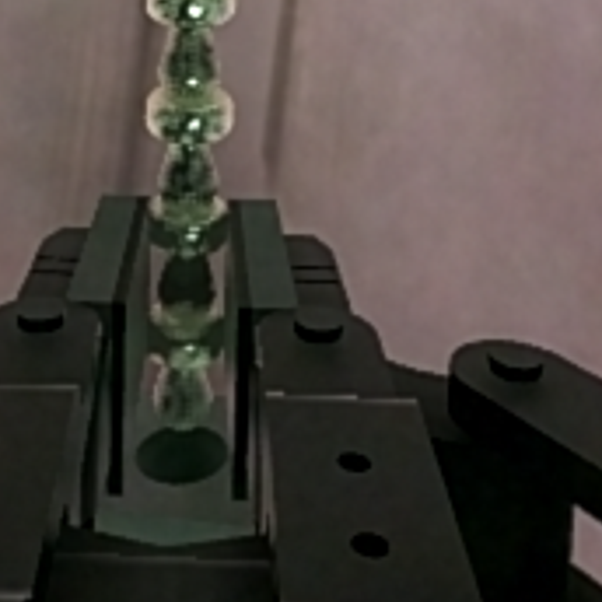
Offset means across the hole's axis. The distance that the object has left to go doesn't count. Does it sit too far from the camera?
Yes.

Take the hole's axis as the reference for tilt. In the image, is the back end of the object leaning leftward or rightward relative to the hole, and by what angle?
Rightward, 5°

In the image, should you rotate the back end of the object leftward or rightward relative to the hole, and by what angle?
Leftward, 5°

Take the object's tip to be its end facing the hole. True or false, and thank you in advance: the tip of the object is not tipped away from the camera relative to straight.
False

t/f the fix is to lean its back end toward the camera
false
